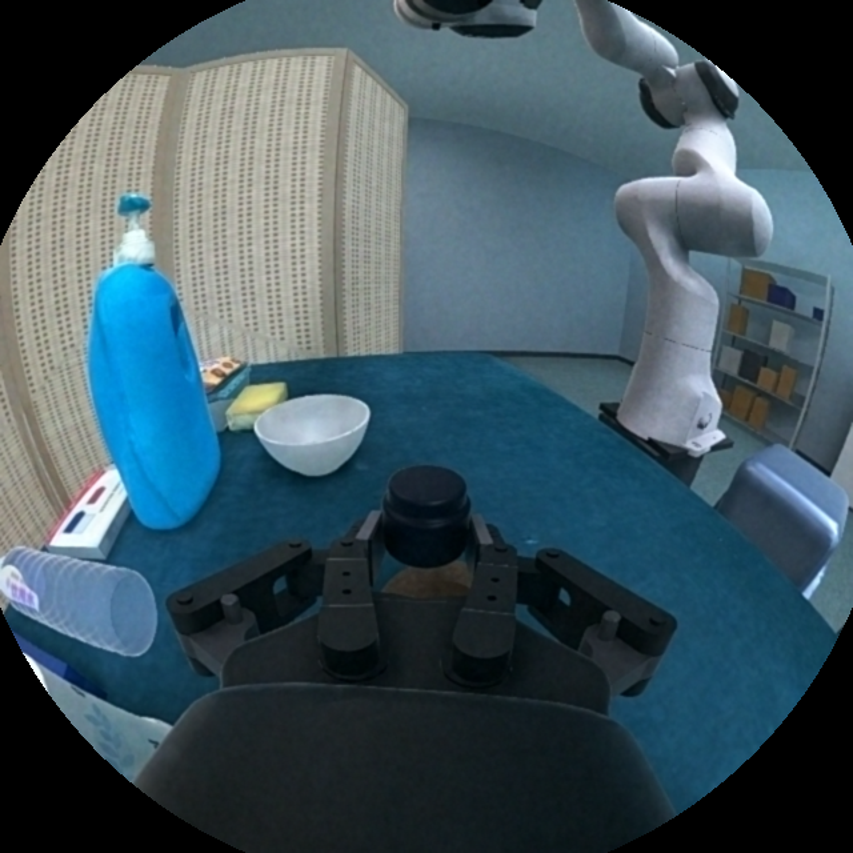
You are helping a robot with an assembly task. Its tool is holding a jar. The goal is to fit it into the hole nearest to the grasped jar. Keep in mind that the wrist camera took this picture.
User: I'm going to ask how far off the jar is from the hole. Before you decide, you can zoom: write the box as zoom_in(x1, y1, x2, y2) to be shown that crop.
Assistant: zoom_in(290, 400, 560, 670)
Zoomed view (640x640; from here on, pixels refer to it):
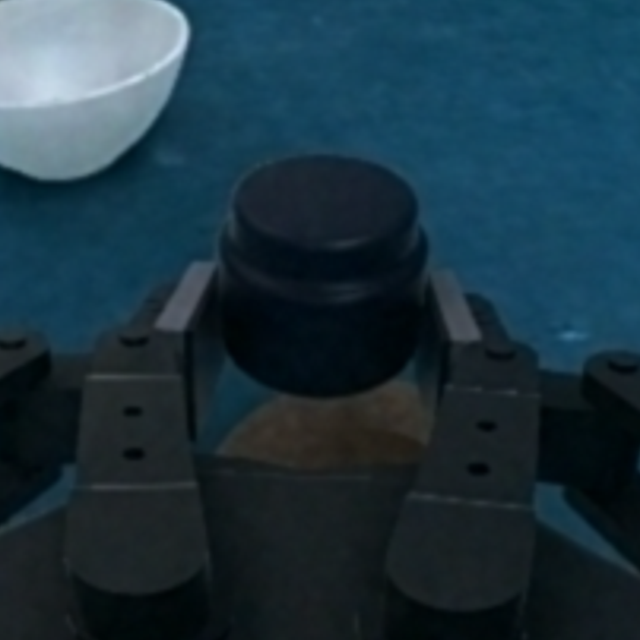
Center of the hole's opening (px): [370, 500]
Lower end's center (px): [320, 337]
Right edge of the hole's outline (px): [464, 503]
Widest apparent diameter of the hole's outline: 189 px
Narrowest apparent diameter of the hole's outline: 152 px
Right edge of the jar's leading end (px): [416, 342]
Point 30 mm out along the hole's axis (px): [381, 422]
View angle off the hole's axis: 31°
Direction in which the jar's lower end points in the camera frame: [-0.03, 0.94, 0.33]
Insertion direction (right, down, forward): [-0.02, 0.90, 0.44]
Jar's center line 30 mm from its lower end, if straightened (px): [323, 225]
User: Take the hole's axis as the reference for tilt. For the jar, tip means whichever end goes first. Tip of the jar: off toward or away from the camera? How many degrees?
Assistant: Toward, 7°
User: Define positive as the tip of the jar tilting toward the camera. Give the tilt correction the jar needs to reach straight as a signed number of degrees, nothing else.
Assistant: -7
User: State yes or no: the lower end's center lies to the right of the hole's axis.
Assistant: No
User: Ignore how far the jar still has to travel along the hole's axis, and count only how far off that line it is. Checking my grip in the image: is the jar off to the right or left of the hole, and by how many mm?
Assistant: Left, 13.2 mm
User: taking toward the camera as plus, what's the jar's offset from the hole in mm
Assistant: -19.3 mm
